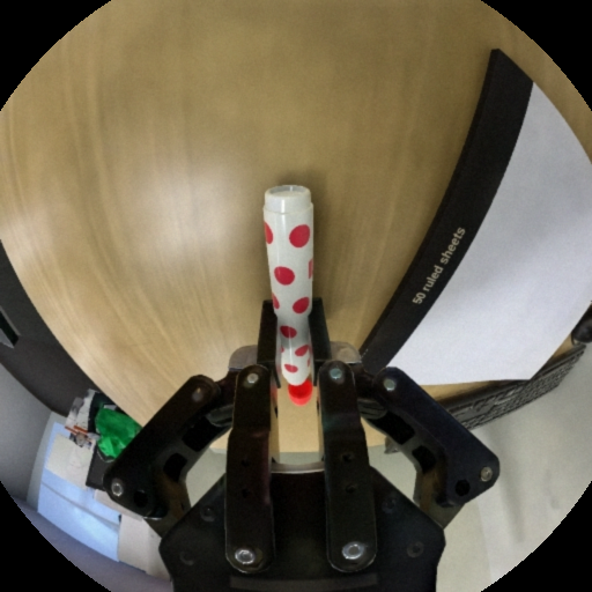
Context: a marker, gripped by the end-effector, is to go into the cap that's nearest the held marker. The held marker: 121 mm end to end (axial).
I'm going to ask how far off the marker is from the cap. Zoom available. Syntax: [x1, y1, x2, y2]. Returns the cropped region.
[220, 300, 340, 420]
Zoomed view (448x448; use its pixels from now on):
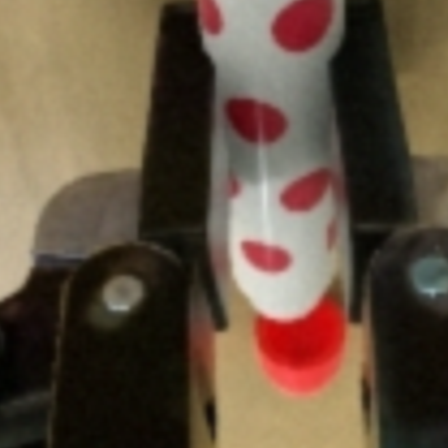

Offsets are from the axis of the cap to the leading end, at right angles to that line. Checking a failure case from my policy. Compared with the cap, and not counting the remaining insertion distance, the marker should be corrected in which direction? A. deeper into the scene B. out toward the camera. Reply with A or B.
A

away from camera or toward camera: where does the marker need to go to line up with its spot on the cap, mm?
away from camera, 1.9 mm

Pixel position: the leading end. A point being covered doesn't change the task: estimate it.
(286, 309)

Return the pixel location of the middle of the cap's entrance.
(300, 329)

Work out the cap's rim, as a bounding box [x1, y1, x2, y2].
[265, 299, 335, 359]

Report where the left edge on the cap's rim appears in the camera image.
(264, 330)

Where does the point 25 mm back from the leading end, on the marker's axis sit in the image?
(282, 232)

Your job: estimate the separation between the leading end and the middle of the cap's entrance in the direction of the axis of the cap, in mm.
11.4

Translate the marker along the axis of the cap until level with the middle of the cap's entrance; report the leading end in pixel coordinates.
(288, 338)
